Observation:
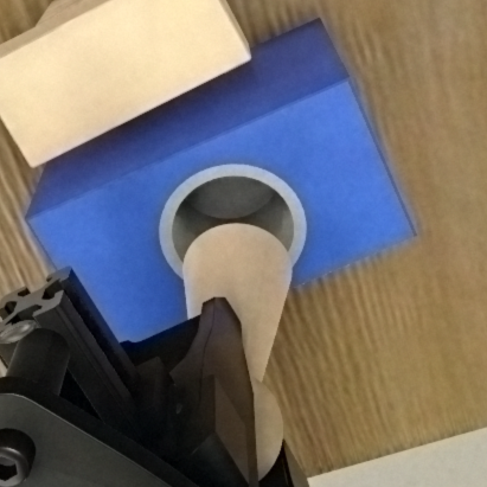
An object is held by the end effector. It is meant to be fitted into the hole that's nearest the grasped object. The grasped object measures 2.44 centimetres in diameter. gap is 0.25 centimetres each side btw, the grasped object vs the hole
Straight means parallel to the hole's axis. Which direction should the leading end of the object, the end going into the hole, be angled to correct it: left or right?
left
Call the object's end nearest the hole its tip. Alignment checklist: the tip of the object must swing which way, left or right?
left
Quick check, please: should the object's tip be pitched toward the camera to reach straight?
No
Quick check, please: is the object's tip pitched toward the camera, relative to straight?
Yes
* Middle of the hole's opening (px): (233, 231)
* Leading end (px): (237, 269)
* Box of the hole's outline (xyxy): [171, 176, 293, 284]
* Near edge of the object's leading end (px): (233, 222)
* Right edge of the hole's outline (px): (294, 226)
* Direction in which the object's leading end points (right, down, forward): [0.00, -0.41, 0.91]
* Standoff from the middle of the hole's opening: 17 mm
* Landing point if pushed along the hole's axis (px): (234, 232)
